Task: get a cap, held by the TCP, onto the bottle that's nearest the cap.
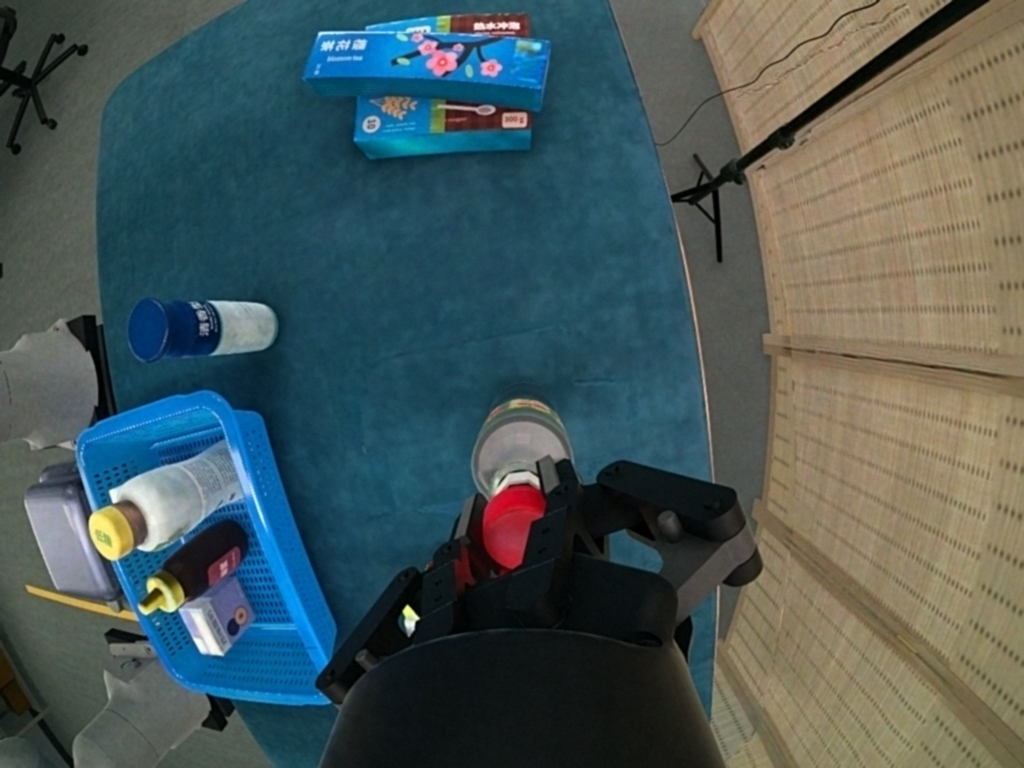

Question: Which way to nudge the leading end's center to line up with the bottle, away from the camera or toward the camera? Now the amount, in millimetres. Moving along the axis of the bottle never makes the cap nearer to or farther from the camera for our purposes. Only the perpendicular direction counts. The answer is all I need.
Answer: 4.8 mm away
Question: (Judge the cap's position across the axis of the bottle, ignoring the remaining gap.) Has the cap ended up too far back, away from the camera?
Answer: No
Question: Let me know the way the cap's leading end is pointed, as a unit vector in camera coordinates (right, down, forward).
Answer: [0.01, -0.22, 0.98]
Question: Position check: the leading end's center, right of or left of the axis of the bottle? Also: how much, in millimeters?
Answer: 0.3 mm right
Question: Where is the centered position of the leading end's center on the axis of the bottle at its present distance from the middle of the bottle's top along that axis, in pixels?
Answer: (521, 530)
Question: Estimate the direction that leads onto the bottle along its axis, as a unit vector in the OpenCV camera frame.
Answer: [0.03, -0.12, 0.99]
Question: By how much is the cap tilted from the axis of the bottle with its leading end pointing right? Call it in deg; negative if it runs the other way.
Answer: -1
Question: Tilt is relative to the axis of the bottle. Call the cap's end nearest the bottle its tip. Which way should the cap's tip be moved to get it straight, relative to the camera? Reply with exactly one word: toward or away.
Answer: away
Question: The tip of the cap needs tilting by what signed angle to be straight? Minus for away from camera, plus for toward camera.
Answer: -6°
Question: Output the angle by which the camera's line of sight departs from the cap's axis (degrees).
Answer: 29
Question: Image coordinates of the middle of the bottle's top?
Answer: (521, 504)
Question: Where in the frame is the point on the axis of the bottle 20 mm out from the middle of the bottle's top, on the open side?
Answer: (521, 521)
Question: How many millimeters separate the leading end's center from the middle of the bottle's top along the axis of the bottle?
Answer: 28.9 mm
